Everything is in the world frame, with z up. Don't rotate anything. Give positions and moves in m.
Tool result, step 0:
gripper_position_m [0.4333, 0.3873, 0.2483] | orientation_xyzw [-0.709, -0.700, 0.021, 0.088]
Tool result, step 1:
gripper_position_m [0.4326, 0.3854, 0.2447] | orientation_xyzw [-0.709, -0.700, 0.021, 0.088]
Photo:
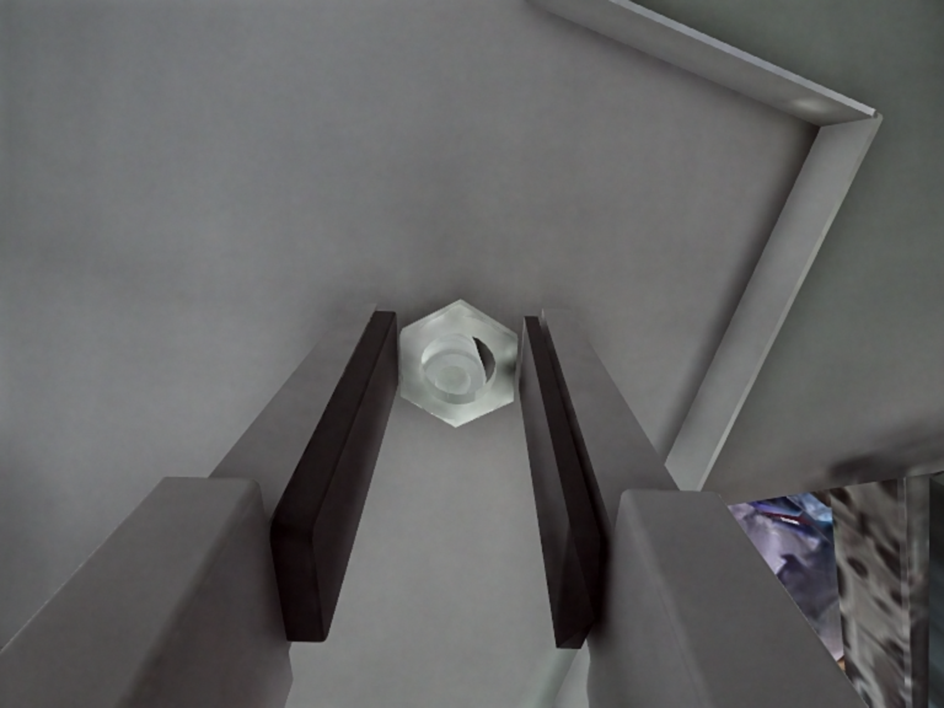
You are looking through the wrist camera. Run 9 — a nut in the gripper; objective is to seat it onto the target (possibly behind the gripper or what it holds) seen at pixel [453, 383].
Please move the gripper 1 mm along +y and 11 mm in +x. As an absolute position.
[0.4436, 0.3864, 0.2447]
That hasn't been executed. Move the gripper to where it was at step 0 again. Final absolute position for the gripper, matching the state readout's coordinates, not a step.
[0.4333, 0.3873, 0.2483]
